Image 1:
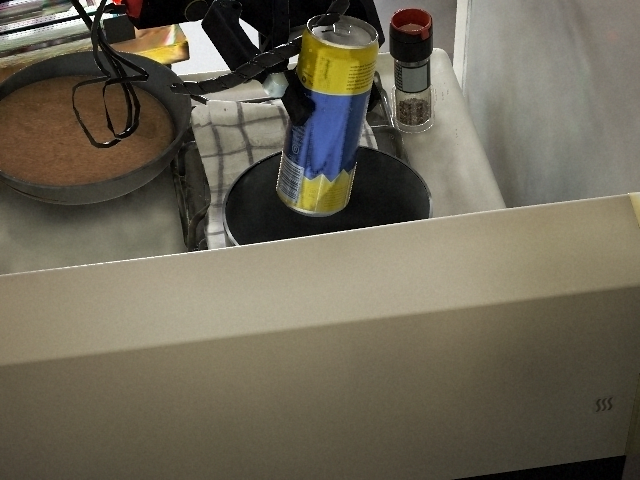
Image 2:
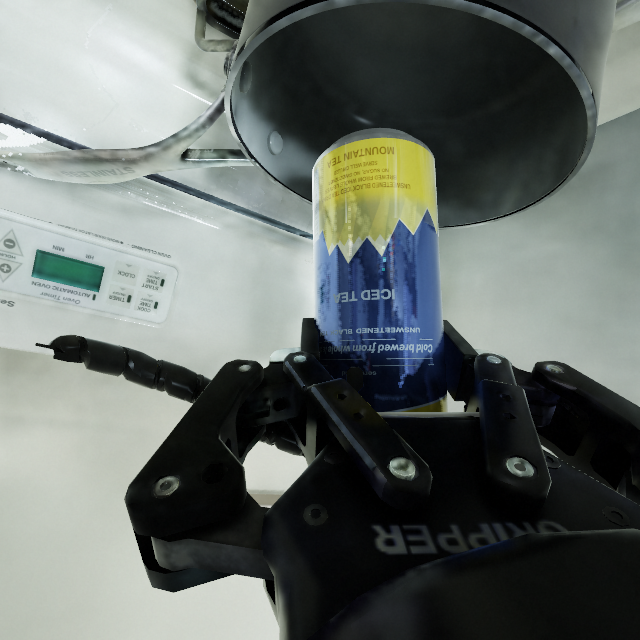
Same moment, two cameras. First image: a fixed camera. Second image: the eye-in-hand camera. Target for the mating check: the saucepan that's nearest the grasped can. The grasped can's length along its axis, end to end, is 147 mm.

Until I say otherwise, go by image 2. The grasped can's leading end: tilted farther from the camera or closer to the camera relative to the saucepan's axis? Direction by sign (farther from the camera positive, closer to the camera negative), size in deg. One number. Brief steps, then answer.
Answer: If it were straight, the grasped can would be seen about 59° from end-on
It's seen about 59° from end-on
Its back end leans 59 - 59 = 0°
Answer: 0
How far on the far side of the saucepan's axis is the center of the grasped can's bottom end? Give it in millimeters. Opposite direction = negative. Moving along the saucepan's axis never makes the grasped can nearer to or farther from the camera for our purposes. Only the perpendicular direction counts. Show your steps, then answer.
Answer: Image 2: leading end at (371, 159), saucepan at (390, 161)
Image 1: leading end at (311, 201), saucepan at (327, 206)
Let g be the gap along the axis, d the offset away from image 2's camera, and s the offset to the right in image 2
s ≈ -9.3 mm
In image 2 it looks 0.3 mm out along the axis: 0.85 g + 0.52 d + 0.01 s = 0.3
In image 1 it looks 4.5 mm out along the axis: 0.75 g - 0.52 d + 0.41 s = 4.5
Solving: g = 5.4 mm, d = -8.1 mm
Answer: -8.1
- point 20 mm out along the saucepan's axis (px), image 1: (326, 186)
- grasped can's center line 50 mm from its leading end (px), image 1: (321, 145)
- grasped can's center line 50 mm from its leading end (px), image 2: (374, 260)
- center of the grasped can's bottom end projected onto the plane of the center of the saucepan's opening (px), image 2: (373, 148)
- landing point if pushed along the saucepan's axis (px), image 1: (311, 206)
